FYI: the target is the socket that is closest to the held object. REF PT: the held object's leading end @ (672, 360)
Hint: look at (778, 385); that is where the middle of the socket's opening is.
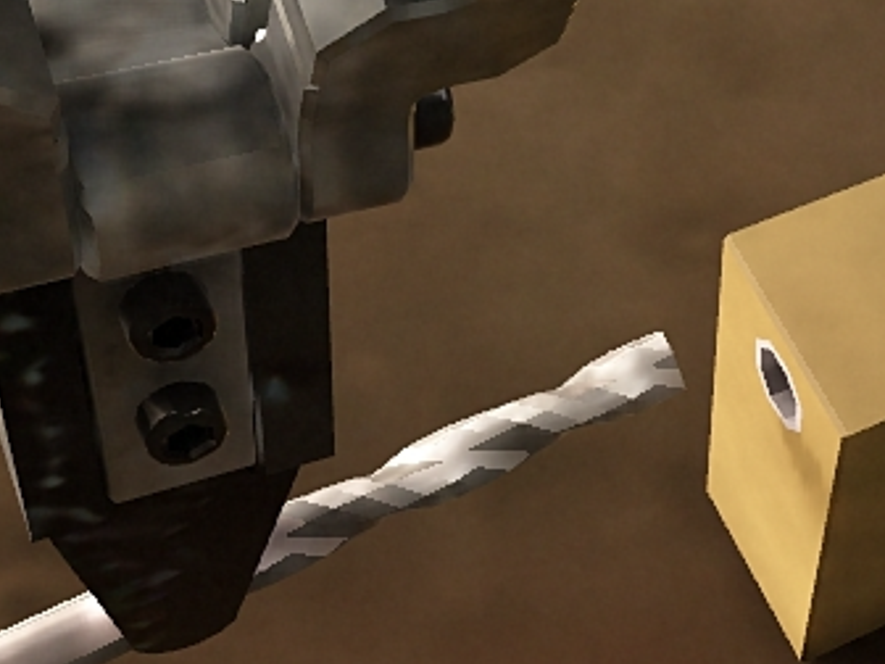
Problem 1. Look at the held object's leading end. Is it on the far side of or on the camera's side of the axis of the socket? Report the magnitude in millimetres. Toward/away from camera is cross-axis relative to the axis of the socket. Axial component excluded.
Far side, 4 mm

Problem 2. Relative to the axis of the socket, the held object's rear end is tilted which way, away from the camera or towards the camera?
Away

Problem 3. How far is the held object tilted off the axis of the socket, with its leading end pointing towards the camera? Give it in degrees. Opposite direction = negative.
5

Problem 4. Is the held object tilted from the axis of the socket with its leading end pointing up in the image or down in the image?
Up

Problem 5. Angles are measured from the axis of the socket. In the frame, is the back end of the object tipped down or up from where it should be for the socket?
down

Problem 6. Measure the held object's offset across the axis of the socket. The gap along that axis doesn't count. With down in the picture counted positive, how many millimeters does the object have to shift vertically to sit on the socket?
5 mm

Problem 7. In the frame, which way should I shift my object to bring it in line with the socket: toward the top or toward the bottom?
bottom
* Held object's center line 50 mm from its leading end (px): (124, 613)
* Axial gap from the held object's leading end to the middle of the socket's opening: 7 mm
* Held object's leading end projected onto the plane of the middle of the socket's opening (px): (742, 332)
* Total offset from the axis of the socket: 7 mm
